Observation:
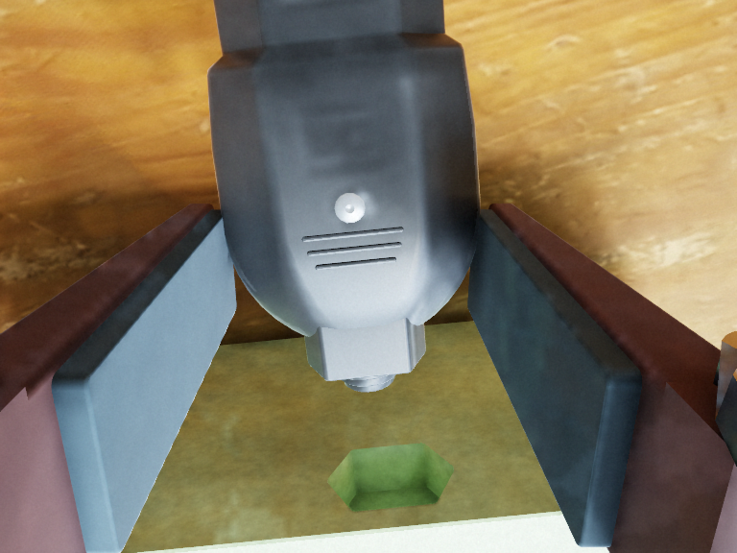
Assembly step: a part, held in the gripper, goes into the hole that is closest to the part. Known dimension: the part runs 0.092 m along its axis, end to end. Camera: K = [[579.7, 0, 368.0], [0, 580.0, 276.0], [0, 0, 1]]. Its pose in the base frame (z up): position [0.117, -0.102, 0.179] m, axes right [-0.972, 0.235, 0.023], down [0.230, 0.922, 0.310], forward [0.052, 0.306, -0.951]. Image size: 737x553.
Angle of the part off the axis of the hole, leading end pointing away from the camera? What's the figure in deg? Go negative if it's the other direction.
0
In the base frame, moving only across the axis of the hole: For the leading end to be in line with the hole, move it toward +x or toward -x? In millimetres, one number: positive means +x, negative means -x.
-2.4
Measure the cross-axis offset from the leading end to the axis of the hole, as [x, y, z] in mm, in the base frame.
[-2.4, 0.4, -2.1]
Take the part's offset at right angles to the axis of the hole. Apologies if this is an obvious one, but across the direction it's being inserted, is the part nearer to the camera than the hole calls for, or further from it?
nearer
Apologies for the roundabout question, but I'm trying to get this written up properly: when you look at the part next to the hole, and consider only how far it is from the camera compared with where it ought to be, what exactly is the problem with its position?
It's too close to the camera
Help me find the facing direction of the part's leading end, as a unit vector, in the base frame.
[0.14, 0.99, 0.00]
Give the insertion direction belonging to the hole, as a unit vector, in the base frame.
[0.15, 0.99, 0.00]
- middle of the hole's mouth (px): (390, 474)
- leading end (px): (369, 380)
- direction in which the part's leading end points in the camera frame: [0.10, 0.94, 0.31]
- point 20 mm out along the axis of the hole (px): (382, 389)
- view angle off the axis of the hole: 53°
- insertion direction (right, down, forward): [0.09, 0.95, 0.31]
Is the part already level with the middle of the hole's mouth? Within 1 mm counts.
no
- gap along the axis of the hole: 23.4 mm
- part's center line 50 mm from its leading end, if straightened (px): (342, 111)
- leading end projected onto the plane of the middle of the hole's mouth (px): (379, 481)
